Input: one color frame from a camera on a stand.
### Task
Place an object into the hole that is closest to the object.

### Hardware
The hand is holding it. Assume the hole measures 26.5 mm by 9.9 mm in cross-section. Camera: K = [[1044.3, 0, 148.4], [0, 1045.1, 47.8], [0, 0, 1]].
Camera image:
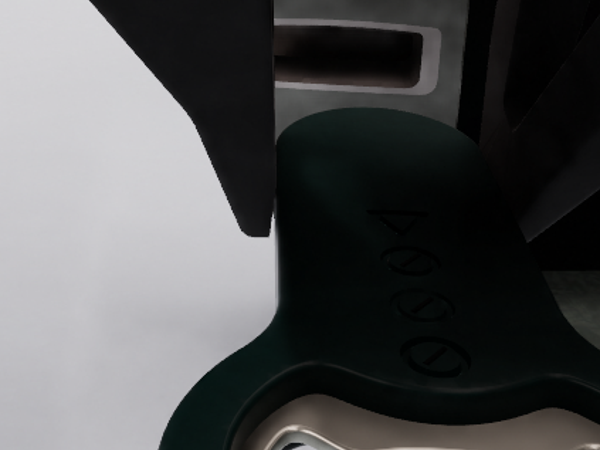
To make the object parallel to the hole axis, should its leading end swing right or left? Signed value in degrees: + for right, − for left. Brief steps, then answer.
Leading end at [367, 134]
50 mm back along its center line: [414, 348]
If it were straight, that would be at [394, 330]
The difference has a component of 18.3 px right
At about 10.9 px/mm, that's 18.3 / 10.9 = 1.7 mm
Its back end leans asin(1.7 / 50) = 2° that way, so its leading end points left
Answer: 2

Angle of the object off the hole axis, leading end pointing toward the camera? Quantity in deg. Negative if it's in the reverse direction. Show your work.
If it were straight, the object would be seen about 22° from end-on
It's seen about 24° from end-on
Its back end leans 24 - 22 = 2° away from the camera, so its leading end points toward the camera
Answer: 2

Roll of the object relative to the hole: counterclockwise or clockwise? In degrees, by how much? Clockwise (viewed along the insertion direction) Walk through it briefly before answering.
Across its leading end, its midline runs from [323, 133] to [412, 136]
Matched to the hole, that would run from [324, 132] to [411, 136]
So it's rolled about 1° counterclockwise
Answer: counterclockwise, 1°

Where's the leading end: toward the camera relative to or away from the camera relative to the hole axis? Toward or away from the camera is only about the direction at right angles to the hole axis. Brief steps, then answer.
Leading end at [367, 134], hole at [336, 55]
Gap along the axis ≈ 23.6 mm
Pushed straight in, it lands at [360, 80]
Its miss has a component of 27.1 px away from the camera
Scale that way ≈ 5.95 px/mm
Offset = 27.1 / 5.95 = 4.6 mm
Answer: away
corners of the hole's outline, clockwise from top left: [254, 22], [424, 30], [418, 89], [252, 80]
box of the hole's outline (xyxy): [252, 22, 424, 89]
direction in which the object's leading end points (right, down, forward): [0.11, -0.32, 0.94]
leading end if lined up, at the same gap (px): [340, 106]
